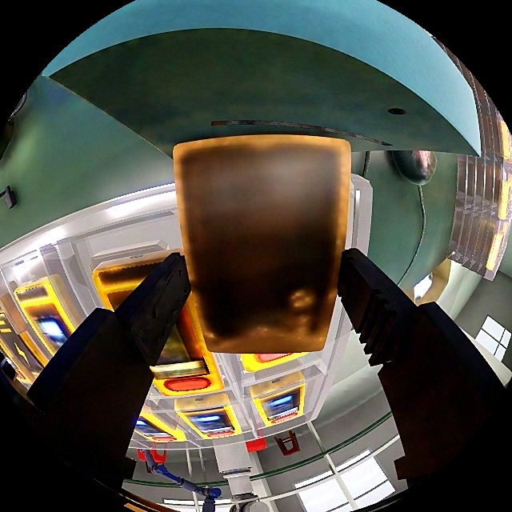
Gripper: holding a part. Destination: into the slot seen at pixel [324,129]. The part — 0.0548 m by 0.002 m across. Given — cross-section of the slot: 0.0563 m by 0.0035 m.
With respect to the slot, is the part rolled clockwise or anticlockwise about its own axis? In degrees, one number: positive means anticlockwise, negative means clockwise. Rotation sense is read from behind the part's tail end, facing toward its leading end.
17
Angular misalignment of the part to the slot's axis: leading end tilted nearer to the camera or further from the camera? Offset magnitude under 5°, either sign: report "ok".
ok
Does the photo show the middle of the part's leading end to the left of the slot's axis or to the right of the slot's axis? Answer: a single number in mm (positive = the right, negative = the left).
-18
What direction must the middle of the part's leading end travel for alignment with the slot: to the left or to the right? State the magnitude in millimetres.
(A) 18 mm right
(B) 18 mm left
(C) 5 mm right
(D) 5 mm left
A
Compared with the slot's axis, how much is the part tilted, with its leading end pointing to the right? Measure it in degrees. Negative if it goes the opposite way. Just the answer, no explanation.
1
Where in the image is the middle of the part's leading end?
(261, 135)
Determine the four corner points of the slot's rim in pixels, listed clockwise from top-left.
(224, 120), (388, 143), (381, 144), (223, 124)
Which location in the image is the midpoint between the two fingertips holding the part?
(264, 271)
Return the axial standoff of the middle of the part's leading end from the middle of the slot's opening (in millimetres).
2
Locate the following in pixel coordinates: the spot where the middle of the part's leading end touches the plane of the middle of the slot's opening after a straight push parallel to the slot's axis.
(261, 130)
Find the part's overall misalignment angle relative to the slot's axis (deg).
1
